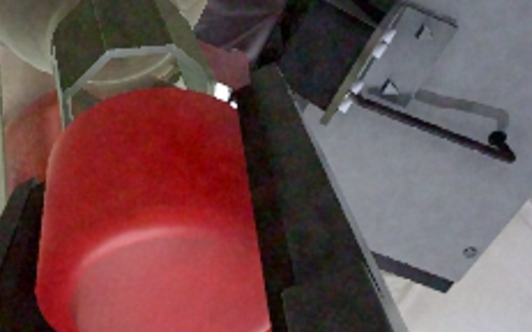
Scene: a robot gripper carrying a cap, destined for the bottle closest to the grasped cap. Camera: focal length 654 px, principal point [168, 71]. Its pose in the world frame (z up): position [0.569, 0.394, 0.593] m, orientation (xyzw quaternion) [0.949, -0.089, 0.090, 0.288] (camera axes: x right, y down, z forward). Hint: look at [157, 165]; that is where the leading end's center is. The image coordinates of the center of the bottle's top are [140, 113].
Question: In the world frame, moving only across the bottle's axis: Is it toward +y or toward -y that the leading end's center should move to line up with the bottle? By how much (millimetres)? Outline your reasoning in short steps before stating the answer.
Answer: Move to the right ≈ 0.0 mm, along [0.99, 0.11, 0.00]
Move away from the viewer ≈ -1.5 mm, along [0.11, -0.99, 0.00]
y: 0.0 × 0.11 + -1.5 × -0.99 = 1.5 mm
Answer: +y, 1.5 mm

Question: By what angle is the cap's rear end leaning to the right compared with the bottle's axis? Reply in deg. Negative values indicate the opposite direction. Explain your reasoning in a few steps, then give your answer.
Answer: Leading end at [157, 165]
20 mm back along its center line: [168, 282]
If it were straight, that would be at [192, 274]
The difference has a component of 24.7 px to the left
At about 8.34 px/mm, that's 24.7 / 8.34 = 3.0 mm
Its rear end leans asin(3.0 / 20) = 9° that way, so its leading end points to the right
Answer: -9

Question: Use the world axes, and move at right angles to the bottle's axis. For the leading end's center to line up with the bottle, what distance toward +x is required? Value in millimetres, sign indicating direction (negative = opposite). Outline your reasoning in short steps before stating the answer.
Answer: Move to the right ≈ 0.0 mm, along [0.99, 0.11, 0.00]
Move away from the viewer ≈ -1.5 mm, along [0.11, -0.99, 0.00]
x: 0.0 × 0.99 + -1.5 × 0.11 = -0.2 mm
Answer: -0.2

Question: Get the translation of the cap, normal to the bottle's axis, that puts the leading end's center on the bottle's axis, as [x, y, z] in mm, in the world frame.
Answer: [-0.2, 1.5, 0.0]

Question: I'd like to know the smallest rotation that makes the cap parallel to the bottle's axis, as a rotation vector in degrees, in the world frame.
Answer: [-2, 8, 0]

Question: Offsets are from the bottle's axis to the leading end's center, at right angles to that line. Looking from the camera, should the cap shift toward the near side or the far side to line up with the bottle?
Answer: Near side

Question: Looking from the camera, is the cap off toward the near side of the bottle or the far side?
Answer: Far side
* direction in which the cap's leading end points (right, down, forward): [-0.08, -0.58, 0.81]
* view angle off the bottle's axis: 38°
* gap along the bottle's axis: 11.1 mm
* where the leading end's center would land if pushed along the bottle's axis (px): [143, 120]
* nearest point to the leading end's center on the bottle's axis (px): [155, 158]
